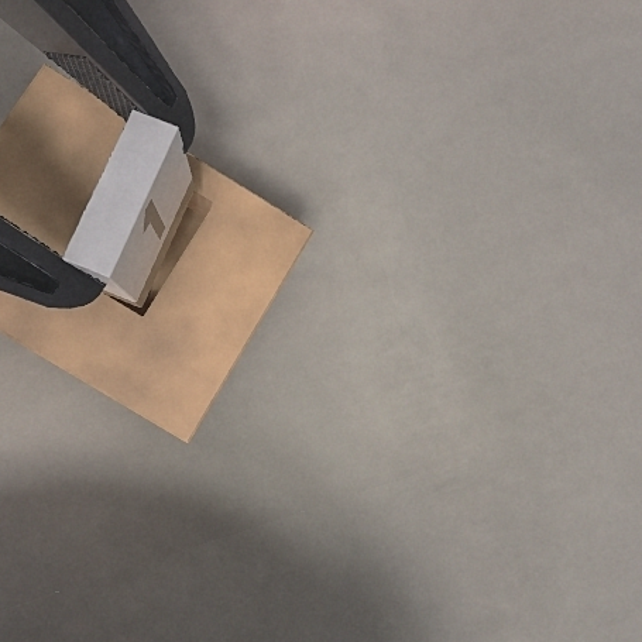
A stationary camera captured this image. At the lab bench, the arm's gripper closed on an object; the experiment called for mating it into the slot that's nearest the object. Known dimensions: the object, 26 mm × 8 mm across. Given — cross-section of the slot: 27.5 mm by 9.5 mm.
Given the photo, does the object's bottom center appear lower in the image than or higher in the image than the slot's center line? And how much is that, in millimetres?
higher, 0.4 mm
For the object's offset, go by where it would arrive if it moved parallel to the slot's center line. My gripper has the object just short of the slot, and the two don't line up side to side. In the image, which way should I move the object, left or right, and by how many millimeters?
Right, 1.5 mm
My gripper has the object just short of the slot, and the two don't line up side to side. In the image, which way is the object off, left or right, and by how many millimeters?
Left, 1.5 mm
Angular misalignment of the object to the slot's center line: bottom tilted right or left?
right
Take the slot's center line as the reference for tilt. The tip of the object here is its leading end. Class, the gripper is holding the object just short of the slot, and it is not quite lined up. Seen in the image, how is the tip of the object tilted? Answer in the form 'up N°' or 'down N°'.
down 5°
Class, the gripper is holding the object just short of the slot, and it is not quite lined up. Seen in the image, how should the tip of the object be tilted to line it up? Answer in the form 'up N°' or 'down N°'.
up 5°
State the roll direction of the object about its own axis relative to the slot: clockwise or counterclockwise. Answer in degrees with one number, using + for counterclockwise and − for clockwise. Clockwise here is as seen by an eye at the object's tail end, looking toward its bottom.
+8
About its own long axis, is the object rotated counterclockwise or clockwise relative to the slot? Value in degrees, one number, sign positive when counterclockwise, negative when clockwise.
+8
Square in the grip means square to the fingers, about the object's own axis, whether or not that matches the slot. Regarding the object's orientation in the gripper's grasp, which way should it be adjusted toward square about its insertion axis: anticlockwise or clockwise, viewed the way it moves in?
Clockwise
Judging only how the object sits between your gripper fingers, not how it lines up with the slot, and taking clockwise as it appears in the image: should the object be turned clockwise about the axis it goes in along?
Yes
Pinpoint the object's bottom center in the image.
[151, 241]
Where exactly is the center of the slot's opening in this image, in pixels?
[159, 247]
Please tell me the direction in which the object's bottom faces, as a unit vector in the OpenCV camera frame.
[-0.02, 0.22, 0.98]
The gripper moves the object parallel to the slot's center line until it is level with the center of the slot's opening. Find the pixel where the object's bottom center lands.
[151, 244]
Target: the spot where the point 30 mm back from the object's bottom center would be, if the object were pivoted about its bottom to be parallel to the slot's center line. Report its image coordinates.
[151, 216]
